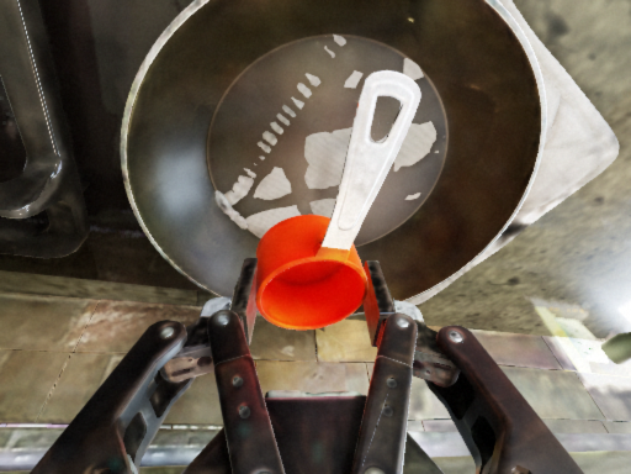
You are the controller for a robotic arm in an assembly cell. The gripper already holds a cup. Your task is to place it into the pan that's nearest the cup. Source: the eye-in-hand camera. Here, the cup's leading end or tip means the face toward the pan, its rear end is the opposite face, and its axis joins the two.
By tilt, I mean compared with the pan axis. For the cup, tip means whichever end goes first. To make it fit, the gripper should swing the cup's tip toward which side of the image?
Right

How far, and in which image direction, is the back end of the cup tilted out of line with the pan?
5° to the right

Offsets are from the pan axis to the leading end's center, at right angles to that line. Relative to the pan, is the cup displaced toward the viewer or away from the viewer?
Away from the viewer

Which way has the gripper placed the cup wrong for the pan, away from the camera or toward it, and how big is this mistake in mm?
Away from the camera, 20.2 mm.

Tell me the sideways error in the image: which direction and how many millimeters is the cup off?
Left, 19.6 mm

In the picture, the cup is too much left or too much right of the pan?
Too much left
